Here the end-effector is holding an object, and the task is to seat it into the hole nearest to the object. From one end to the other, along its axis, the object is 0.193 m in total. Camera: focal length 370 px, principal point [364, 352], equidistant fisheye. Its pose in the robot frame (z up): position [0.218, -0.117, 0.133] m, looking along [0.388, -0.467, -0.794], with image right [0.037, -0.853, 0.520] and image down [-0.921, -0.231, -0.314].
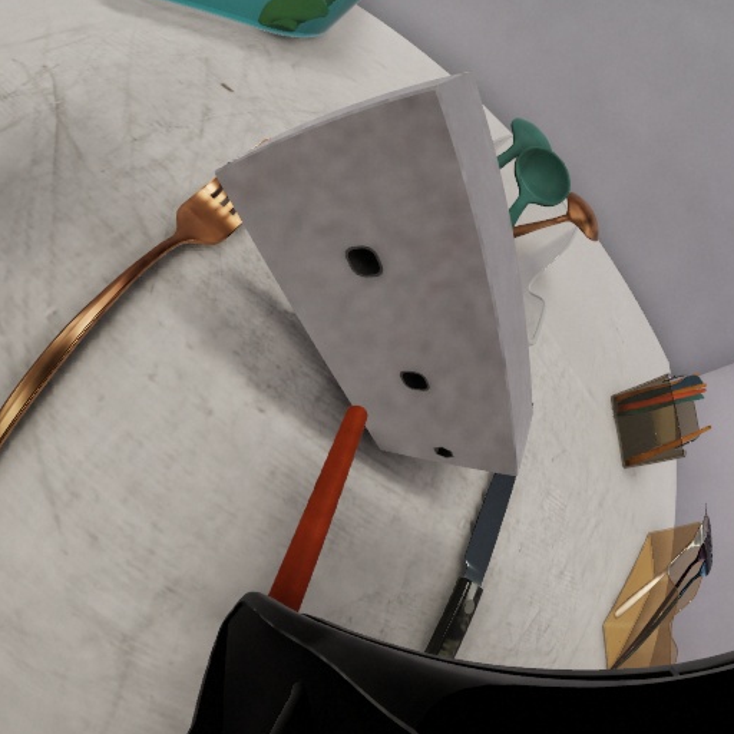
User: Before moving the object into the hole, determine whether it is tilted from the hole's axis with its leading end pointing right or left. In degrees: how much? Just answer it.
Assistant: Left, 7°
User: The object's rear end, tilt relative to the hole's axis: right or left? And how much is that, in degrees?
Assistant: Right, 7°
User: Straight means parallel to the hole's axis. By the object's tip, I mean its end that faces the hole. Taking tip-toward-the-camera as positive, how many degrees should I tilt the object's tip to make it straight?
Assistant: 3 degrees
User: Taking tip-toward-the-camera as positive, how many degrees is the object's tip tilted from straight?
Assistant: -3 degrees
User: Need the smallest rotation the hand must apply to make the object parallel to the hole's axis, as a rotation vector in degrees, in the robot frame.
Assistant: [-3, -5, -5]
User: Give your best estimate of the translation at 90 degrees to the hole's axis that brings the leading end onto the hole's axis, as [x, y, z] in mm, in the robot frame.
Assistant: [-5.8, -11.0, -4.0]
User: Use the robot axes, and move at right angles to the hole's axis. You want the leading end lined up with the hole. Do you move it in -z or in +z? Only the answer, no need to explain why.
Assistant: -z
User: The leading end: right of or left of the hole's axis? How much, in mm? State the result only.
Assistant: Left, 9.7 mm
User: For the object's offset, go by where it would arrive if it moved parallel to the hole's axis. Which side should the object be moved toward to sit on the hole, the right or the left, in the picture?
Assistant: right
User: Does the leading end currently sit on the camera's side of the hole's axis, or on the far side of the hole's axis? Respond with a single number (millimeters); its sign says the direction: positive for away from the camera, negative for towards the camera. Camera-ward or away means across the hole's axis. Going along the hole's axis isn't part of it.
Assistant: -8.8
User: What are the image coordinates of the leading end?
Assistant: [359, 409]
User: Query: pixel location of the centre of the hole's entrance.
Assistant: [414, 381]
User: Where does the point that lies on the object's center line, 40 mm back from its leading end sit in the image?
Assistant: [298, 566]
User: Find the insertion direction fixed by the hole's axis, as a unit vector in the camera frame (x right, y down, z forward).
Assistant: [0.43, -0.71, 0.56]
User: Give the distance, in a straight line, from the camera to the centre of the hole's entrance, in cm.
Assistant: 10.9 cm
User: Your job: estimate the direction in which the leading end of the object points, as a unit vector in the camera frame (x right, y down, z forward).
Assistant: [0.30, -0.73, 0.62]
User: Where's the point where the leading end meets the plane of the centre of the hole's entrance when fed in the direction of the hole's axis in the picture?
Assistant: [392, 349]
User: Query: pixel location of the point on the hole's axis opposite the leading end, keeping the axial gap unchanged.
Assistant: [386, 439]
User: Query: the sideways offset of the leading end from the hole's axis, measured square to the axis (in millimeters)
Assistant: 13.1 mm
